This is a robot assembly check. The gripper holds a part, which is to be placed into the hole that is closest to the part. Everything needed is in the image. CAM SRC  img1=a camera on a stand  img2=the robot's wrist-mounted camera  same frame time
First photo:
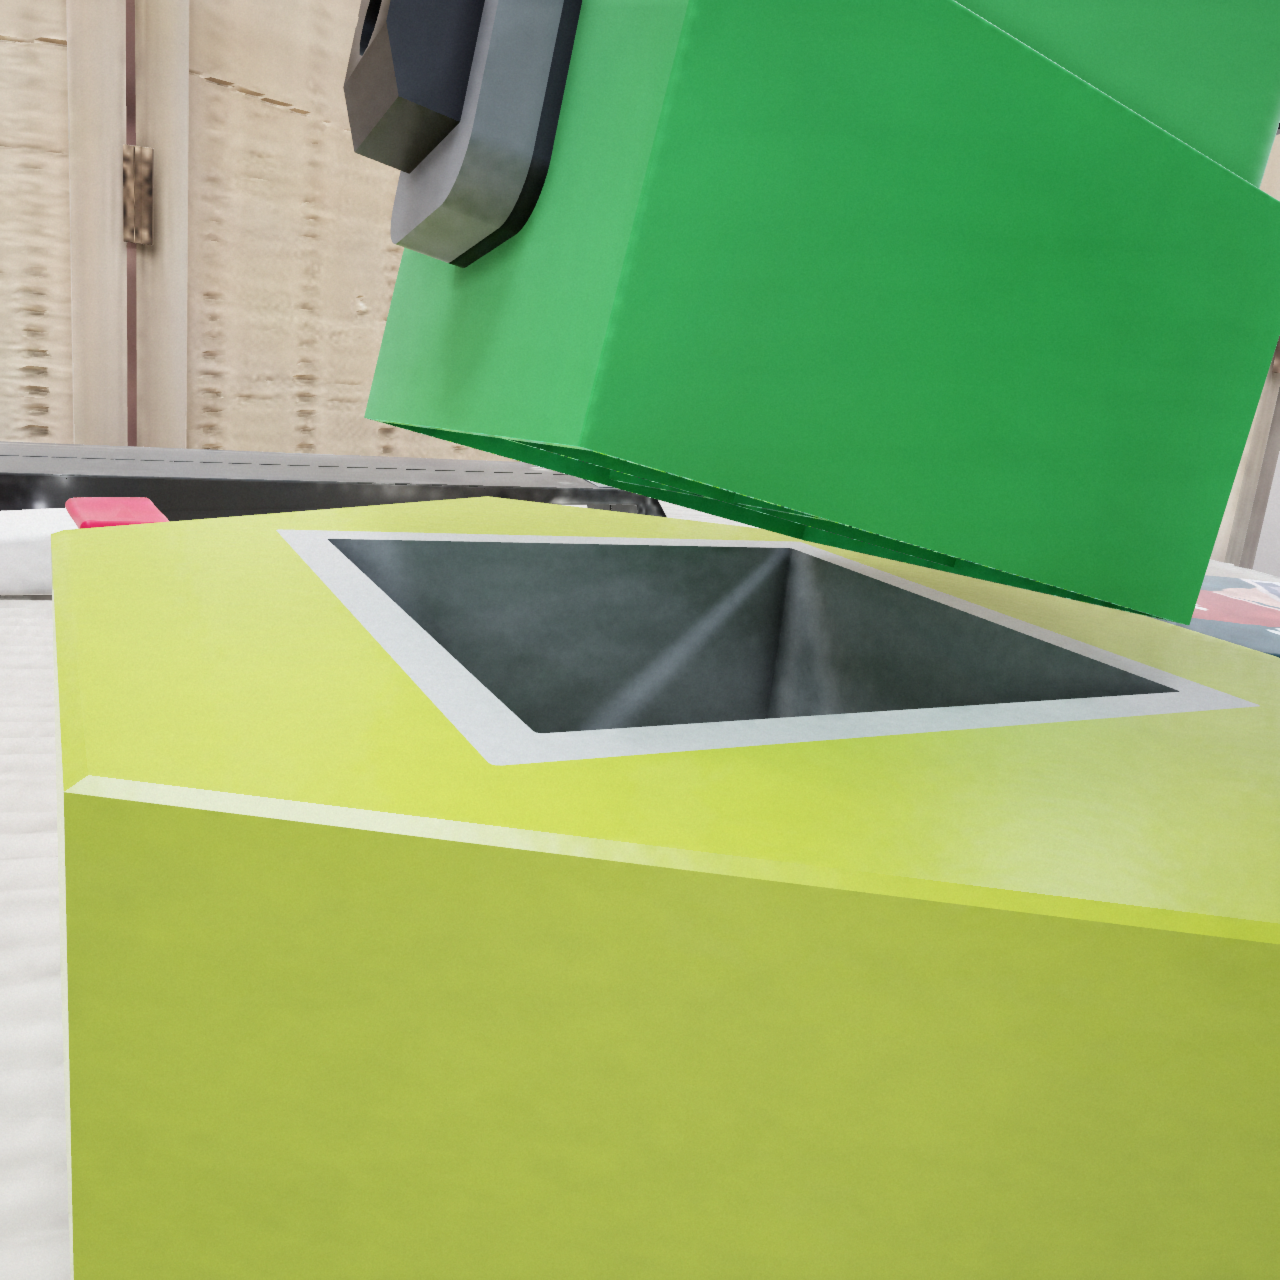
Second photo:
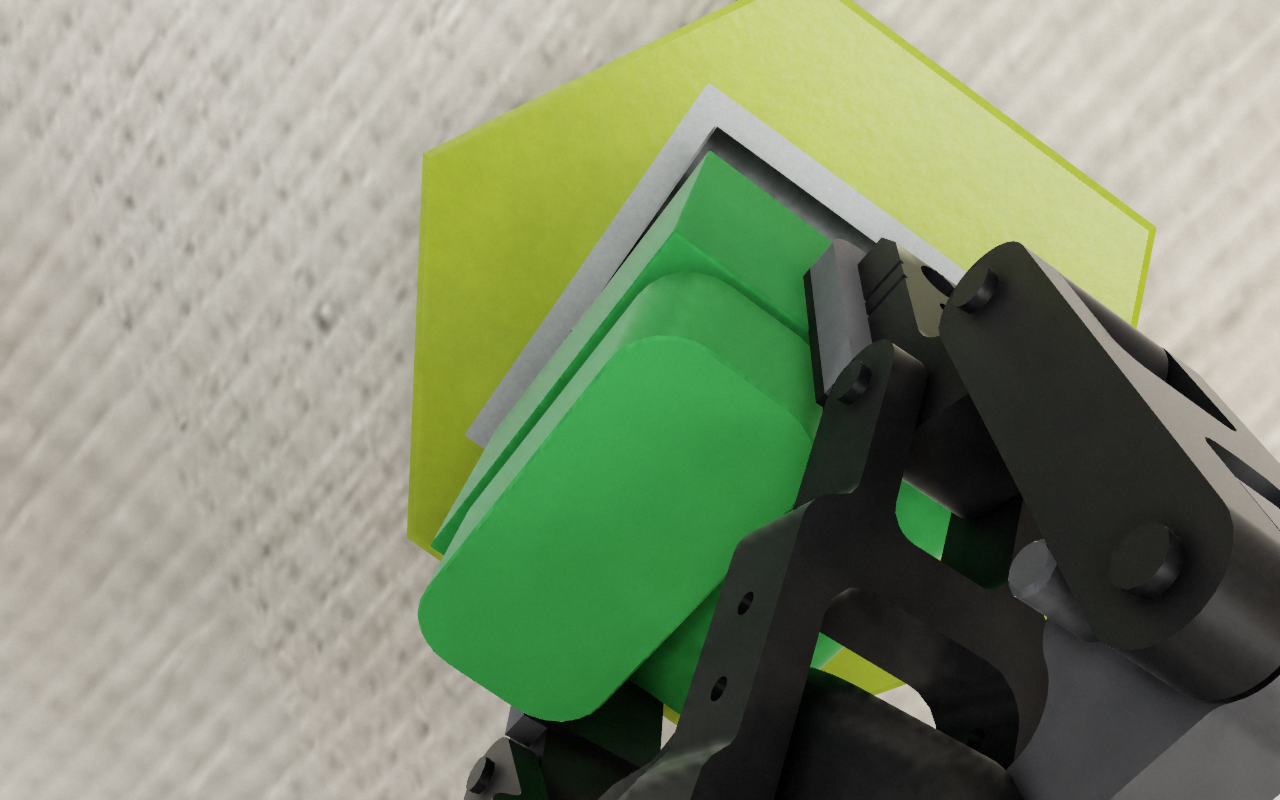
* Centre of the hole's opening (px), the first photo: [709, 607]
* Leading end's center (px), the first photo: [732, 510]
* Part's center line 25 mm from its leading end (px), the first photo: [797, 266]
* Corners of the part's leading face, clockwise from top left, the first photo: [363, 417], [579, 446], [1192, 626], [803, 540]
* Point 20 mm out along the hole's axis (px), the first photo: [734, 413]
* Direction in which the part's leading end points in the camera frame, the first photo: [-0.25, 0.96, 0.09]
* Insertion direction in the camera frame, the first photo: [-0.11, 0.96, 0.25]
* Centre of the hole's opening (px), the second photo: [756, 393]
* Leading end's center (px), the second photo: [748, 410]
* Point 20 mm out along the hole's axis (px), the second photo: [753, 425]
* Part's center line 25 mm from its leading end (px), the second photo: [732, 487]
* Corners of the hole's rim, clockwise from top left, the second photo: [715, 124], [1030, 355], [794, 637], [500, 429]
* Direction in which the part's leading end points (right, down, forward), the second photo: [0.17, -0.45, 0.88]
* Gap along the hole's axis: 0.0104 m
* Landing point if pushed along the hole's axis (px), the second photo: [750, 394]
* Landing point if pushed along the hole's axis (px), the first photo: [719, 609]

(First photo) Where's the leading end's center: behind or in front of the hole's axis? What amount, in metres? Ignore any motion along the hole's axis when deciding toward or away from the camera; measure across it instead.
0.0002 m in front

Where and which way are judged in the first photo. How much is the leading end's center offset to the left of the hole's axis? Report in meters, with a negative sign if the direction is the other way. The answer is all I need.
-0.0011

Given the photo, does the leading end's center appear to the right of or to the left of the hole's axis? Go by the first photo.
Right

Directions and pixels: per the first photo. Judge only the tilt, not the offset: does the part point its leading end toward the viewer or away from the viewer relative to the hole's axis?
Toward

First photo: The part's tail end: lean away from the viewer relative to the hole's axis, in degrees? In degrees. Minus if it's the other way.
+10

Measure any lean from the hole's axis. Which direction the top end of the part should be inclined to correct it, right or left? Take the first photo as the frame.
It should be inclined to the left.

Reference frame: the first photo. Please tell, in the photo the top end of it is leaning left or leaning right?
right

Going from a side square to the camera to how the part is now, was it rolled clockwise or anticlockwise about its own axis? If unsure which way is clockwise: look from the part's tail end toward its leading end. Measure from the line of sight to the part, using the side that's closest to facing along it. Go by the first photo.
Anticlockwise

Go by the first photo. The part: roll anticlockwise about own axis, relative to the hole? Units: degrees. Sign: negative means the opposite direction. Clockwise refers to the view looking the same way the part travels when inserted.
-2

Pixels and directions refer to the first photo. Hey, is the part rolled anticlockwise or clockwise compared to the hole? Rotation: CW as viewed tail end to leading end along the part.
Clockwise
